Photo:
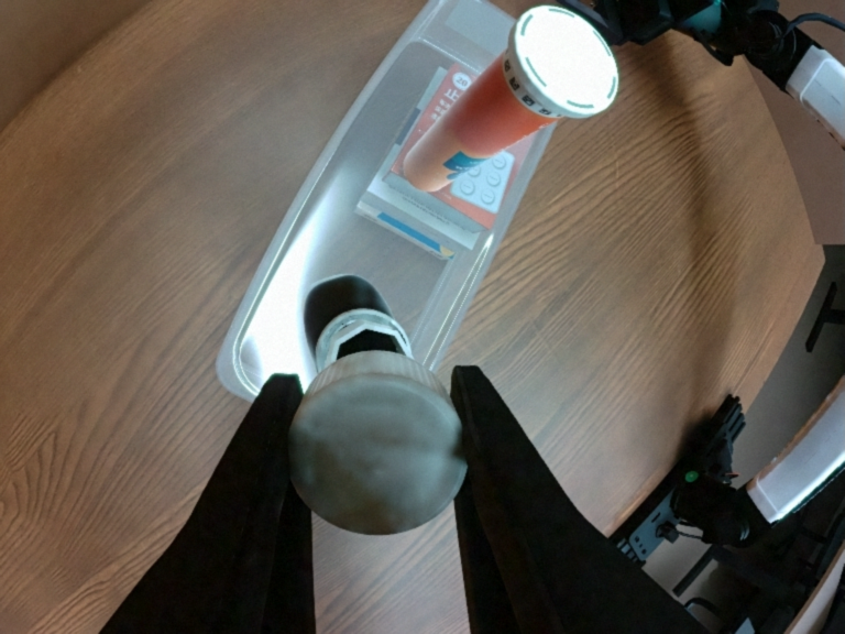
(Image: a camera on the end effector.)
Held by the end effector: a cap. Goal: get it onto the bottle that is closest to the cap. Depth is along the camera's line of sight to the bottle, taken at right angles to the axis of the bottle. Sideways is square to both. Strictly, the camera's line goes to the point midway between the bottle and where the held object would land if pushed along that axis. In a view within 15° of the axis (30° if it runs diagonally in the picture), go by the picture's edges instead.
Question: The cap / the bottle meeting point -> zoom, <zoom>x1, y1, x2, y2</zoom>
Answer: <zoom>200, 240, 520, 560</zoom>
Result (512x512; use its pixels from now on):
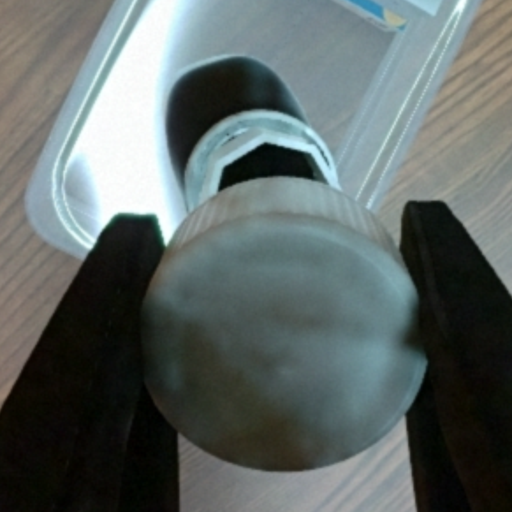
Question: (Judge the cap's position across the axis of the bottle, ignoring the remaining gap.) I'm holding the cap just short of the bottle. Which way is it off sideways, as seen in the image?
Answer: Left.
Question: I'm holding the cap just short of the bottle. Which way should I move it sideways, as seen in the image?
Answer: Right.
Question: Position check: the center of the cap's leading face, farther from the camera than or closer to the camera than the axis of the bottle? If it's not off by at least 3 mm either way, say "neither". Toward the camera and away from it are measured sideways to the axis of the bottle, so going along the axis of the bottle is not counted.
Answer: neither
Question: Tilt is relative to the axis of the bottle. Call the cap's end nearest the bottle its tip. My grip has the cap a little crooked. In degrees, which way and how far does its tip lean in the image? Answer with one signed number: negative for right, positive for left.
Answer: -9°
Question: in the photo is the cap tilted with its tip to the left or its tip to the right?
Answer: right
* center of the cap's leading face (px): (282, 299)
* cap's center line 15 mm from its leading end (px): (282, 356)
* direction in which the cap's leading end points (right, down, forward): [-0.10, -0.12, 0.99]
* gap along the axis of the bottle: 37 mm
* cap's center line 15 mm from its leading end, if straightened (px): (309, 351)
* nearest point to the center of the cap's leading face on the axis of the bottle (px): (324, 268)
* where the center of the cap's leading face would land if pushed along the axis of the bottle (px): (245, 224)
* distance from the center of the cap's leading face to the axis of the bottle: 6 mm
